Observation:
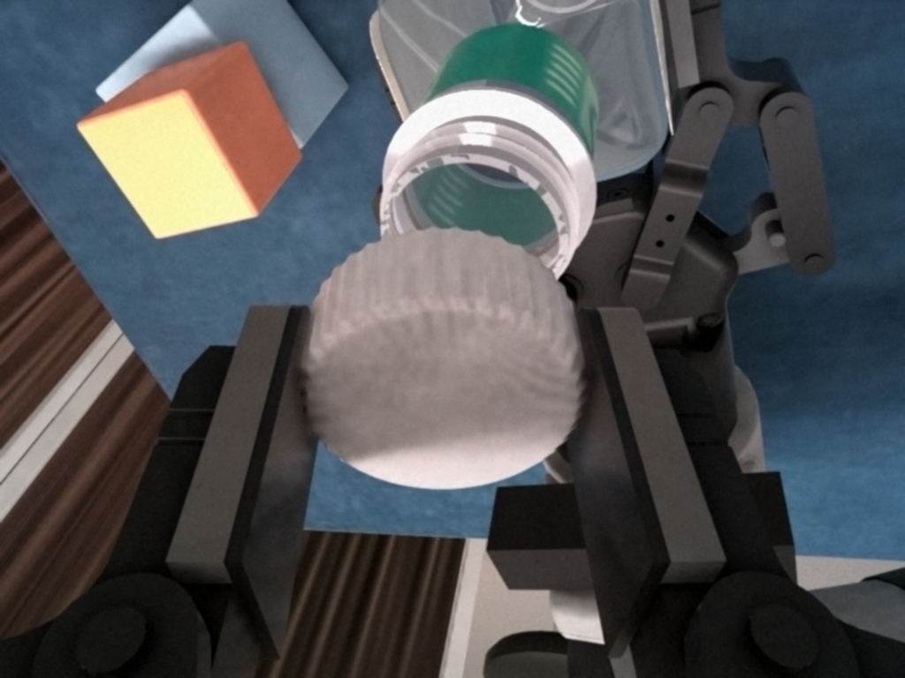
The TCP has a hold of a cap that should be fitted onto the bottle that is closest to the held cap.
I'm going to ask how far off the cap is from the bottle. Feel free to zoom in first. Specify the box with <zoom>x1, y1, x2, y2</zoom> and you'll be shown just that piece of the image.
<zoom>220, 50, 730, 560</zoom>
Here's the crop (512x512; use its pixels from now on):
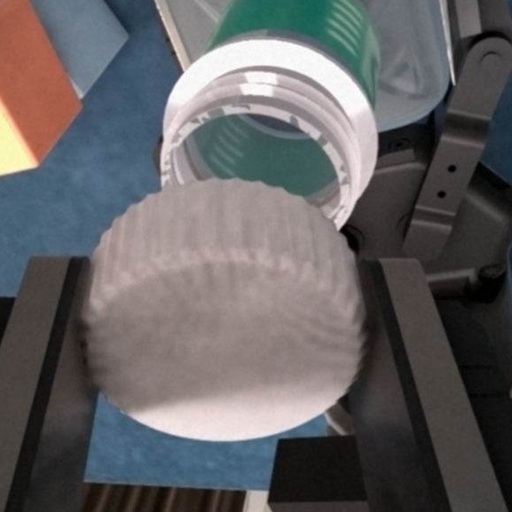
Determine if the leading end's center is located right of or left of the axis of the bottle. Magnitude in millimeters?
left, 0.2 mm
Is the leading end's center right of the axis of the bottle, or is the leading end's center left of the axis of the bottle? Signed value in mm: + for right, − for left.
-0.2
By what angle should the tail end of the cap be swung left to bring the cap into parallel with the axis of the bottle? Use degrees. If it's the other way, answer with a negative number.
11.3
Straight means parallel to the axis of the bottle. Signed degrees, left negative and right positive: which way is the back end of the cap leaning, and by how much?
+11.3°
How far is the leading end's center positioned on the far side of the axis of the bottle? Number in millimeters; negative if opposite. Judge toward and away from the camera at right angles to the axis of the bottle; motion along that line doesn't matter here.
2.6
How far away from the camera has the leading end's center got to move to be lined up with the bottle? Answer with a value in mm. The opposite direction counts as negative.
-2.6
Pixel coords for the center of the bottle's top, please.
(253, 192)
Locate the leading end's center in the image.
(223, 287)
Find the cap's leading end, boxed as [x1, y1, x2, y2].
[90, 174, 356, 372]
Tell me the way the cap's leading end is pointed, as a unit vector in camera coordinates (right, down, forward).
[-0.01, -0.68, 0.73]
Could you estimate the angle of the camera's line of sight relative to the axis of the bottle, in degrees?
35.5°
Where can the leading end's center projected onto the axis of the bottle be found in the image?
(229, 274)
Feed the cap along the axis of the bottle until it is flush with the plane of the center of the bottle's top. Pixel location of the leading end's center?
(248, 205)
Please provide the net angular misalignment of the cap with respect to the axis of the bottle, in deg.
11.6°
